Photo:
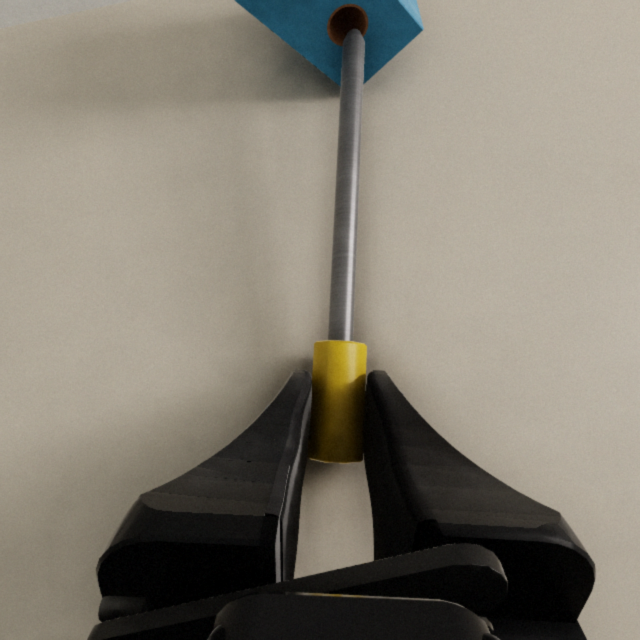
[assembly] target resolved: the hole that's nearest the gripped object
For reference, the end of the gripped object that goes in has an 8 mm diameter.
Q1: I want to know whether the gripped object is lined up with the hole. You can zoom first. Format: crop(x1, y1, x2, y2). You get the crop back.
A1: crop(290, 0, 430, 140)
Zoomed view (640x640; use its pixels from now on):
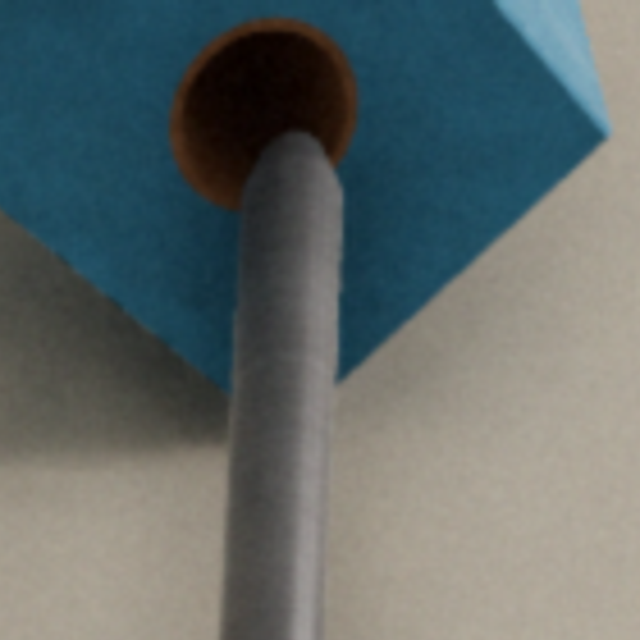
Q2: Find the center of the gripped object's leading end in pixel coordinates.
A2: (293, 157)
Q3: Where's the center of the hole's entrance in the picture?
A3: (263, 119)
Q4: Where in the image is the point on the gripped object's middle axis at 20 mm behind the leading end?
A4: (283, 375)
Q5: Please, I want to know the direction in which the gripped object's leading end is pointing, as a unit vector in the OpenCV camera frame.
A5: [0.05, -0.98, 0.19]
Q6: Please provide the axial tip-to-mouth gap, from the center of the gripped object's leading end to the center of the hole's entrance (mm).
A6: 4.4
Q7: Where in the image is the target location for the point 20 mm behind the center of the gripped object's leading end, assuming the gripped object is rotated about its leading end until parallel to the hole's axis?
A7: (325, 342)
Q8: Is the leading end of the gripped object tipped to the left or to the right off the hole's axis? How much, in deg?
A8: 10 degrees right
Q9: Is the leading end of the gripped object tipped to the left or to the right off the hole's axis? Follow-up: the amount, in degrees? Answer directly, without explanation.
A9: 10 degrees right
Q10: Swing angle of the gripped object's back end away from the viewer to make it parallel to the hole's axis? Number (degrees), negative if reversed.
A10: -6
